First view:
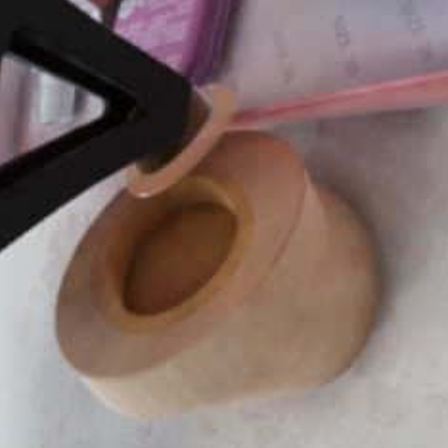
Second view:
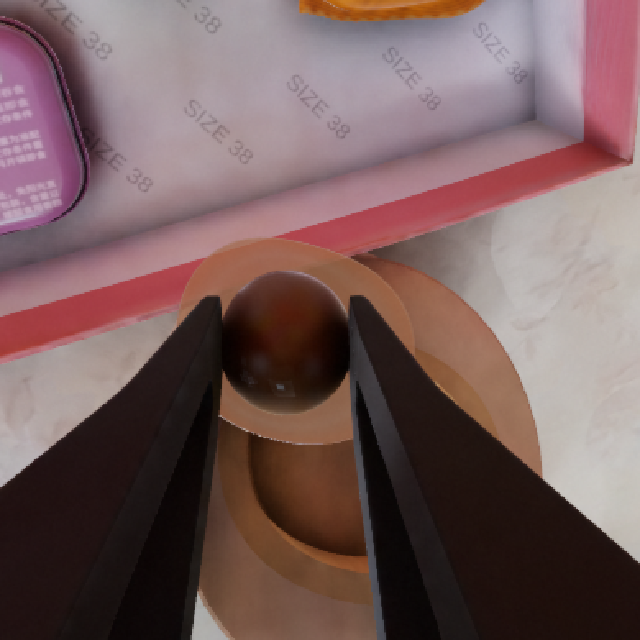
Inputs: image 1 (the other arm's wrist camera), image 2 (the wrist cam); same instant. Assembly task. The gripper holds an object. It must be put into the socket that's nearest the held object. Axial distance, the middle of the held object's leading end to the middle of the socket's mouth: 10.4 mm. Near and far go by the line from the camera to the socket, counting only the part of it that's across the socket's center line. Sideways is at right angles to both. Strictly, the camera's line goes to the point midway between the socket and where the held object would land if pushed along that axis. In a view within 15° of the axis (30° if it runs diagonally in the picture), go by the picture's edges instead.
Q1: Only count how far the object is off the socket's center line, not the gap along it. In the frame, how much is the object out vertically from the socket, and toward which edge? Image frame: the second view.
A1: 23.3 mm, toward the top edge
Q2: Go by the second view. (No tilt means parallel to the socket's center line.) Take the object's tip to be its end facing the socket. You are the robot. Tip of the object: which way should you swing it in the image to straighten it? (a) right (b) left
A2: b
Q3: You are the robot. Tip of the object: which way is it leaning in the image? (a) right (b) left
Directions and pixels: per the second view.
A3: a
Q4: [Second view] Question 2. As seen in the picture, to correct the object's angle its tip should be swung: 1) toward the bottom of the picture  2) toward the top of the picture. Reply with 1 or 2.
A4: 1
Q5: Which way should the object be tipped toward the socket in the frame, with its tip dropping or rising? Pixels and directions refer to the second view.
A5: dropping
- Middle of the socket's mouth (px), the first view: (170, 240)
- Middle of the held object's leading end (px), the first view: (181, 137)
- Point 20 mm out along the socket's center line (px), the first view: (137, 188)
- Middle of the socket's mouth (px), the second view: (366, 449)
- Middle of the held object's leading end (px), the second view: (294, 332)
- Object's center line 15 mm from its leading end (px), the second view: (294, 337)
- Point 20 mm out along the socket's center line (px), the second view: (401, 466)
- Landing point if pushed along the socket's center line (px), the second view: (285, 334)
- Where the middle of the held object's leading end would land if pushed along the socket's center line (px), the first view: (195, 163)
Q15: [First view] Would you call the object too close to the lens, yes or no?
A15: No
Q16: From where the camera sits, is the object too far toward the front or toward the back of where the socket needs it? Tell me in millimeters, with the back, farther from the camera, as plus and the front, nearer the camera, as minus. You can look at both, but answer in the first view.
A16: +24.0 mm
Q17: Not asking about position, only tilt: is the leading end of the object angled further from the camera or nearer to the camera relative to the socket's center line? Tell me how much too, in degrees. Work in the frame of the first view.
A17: Nearer, 10°
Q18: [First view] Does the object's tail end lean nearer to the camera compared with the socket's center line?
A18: No
